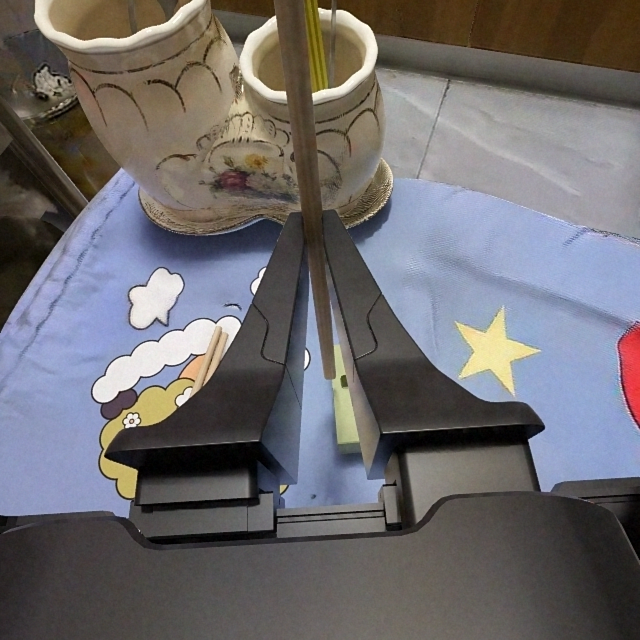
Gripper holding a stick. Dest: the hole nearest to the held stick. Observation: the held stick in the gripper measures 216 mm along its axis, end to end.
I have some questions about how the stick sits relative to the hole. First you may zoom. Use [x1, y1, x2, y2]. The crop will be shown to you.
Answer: [280, 320, 380, 420]
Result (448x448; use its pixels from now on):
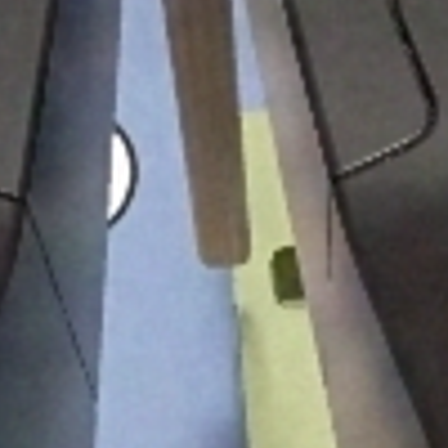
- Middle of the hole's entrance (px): (304, 275)
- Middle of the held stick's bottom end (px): (224, 244)
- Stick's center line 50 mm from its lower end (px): (203, 60)
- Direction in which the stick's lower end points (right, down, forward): [0.06, 0.46, 0.89]
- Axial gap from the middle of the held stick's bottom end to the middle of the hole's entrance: 0.0211 m
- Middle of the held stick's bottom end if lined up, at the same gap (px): (299, 222)
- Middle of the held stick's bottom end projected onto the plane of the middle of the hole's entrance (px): (234, 296)

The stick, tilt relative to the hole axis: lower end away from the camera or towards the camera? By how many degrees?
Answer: Towards, 2°

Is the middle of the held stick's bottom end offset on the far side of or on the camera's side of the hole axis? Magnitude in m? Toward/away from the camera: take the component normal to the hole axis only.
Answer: Camera's side, 0.0013 m

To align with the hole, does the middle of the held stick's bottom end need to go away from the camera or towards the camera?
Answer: Away

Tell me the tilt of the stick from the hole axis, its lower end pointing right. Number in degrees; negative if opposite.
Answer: -2

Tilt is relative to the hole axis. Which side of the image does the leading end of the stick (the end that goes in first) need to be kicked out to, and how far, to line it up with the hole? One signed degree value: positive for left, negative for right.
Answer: -2°
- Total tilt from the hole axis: 3°
